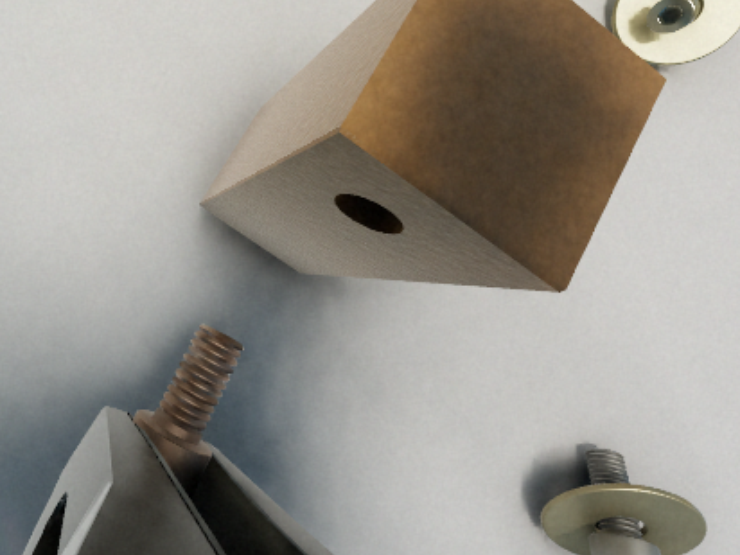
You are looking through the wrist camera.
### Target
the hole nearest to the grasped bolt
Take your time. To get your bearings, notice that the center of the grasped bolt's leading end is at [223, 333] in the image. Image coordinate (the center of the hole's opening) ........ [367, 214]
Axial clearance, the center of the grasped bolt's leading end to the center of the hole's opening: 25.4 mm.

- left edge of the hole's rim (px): [334, 197]
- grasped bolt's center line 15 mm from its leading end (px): [178, 424]
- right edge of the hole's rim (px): [401, 232]
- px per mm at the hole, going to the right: 7.3
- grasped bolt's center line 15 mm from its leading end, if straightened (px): [171, 419]
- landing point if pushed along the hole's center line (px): [303, 199]
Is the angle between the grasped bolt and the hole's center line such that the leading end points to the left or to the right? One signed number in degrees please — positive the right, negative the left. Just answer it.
-4.5
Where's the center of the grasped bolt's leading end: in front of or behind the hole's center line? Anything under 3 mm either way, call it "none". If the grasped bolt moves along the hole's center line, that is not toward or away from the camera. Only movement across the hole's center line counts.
behind
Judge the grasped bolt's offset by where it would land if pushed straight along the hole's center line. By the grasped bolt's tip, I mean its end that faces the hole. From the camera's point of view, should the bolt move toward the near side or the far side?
Toward the near side.
